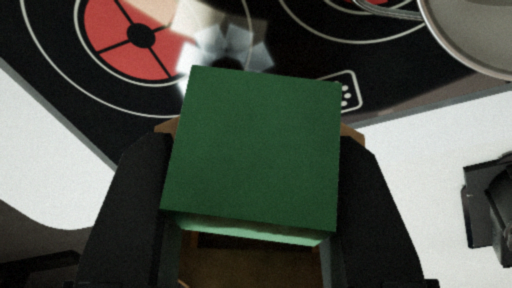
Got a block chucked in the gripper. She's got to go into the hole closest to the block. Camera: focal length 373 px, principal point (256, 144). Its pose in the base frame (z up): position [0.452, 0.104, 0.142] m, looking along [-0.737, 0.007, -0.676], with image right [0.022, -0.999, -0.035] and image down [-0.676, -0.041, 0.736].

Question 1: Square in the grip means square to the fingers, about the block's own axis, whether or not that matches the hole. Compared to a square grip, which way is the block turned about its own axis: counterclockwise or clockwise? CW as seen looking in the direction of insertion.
clockwise

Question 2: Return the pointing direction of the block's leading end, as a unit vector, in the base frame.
[-0.94, 0.02, -0.35]

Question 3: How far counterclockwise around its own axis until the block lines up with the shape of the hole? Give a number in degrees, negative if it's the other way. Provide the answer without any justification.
5

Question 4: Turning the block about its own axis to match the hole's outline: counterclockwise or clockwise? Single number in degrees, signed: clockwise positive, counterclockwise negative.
-5

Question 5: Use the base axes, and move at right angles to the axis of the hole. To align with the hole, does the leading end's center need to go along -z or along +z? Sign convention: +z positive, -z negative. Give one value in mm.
0

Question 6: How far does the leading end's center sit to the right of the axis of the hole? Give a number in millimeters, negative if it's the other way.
-1

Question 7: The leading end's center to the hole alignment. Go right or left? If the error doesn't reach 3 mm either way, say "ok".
ok

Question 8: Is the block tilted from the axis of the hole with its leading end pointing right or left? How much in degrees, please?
1 degree left

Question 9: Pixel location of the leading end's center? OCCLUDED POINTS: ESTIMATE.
(254, 174)

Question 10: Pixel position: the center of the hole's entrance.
(257, 189)

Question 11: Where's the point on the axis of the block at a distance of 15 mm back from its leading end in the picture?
(256, 156)

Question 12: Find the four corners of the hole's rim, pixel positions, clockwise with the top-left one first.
(202, 132), (316, 137), (319, 252), (190, 247)

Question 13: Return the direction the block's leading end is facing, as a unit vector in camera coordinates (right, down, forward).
[-0.03, 0.37, 0.93]

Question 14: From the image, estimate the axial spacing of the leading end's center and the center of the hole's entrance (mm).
16

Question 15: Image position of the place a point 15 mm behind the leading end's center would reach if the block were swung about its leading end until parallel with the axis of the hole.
(255, 156)
